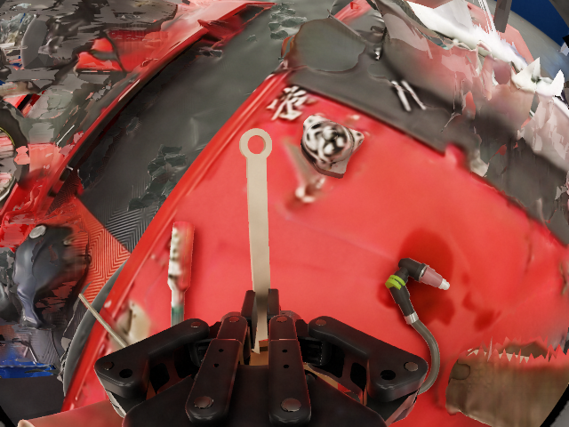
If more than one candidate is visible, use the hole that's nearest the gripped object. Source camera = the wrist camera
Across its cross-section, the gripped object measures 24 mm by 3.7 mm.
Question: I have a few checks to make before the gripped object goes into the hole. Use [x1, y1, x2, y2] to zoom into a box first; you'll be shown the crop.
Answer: [170, 210, 340, 380]
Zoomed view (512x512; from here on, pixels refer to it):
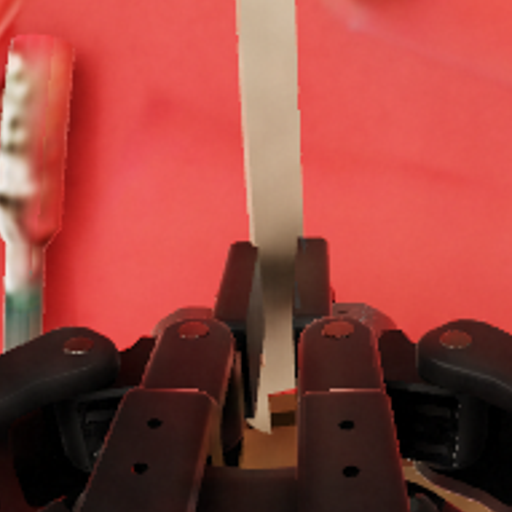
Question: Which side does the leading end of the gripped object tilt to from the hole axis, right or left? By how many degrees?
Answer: left, 8°
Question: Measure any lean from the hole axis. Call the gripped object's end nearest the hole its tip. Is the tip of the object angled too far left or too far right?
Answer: Too far left
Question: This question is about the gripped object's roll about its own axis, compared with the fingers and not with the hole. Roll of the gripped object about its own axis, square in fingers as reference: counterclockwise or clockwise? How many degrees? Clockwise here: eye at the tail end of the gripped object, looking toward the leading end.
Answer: counterclockwise, 22°
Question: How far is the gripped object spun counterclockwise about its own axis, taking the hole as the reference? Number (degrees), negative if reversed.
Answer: 22
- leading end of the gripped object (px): (290, 423)
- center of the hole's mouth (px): (294, 417)
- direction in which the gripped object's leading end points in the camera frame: [0.02, 0.98, 0.18]
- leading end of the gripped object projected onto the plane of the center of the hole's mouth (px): (291, 426)
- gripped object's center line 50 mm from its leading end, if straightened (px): (245, 257)
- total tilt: 8°
